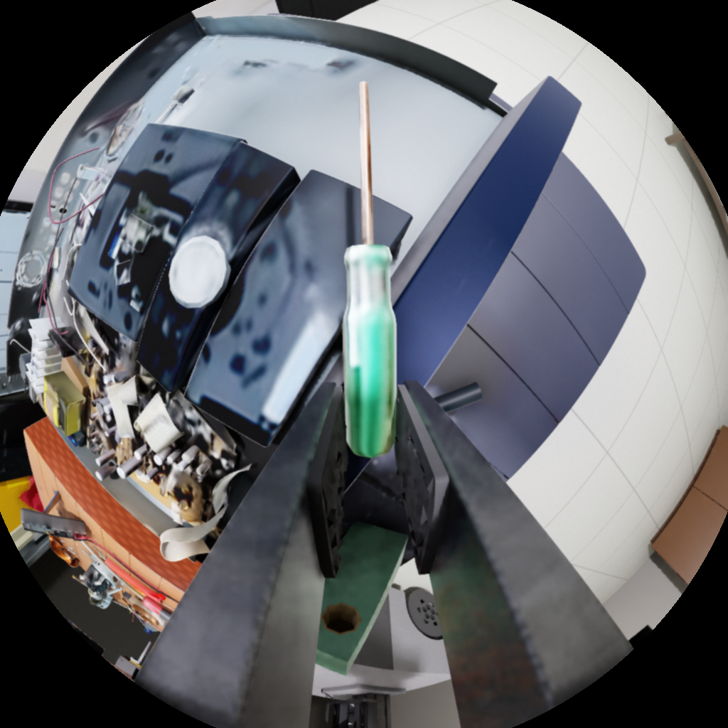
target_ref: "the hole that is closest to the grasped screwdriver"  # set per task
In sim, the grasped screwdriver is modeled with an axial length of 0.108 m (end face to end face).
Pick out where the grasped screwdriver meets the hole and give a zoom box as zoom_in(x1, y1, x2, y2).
zoom_in(160, 260, 600, 700)
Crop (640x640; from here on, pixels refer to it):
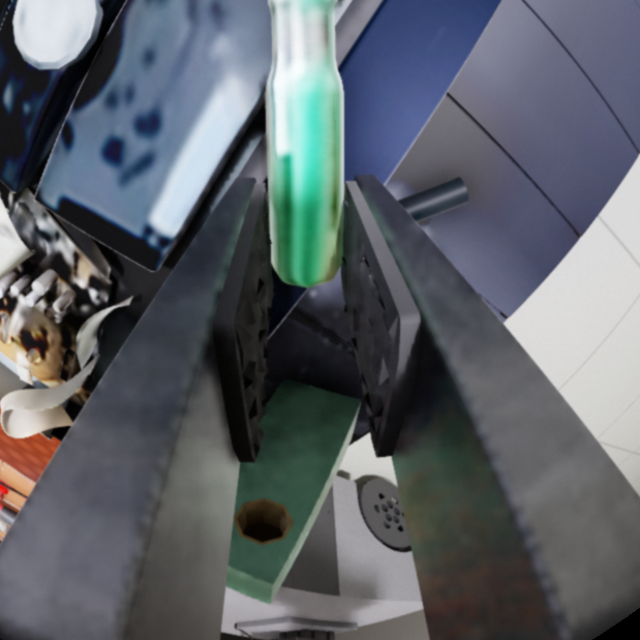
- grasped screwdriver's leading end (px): (307, 272)
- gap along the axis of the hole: 112.5 mm
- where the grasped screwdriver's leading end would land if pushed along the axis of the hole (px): (279, 522)
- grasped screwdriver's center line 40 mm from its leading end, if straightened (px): (325, 66)
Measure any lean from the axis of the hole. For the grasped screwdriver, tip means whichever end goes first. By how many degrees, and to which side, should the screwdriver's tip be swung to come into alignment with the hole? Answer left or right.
5 degrees, left
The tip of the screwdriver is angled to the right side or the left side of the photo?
It is angled to the right side.
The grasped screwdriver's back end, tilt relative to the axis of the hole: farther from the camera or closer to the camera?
closer
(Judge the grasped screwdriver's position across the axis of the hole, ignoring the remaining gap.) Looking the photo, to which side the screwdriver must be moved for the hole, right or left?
Left
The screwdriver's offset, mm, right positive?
5.9 mm
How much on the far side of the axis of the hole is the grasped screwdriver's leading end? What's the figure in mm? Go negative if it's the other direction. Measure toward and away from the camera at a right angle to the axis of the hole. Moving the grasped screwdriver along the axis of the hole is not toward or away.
0.0
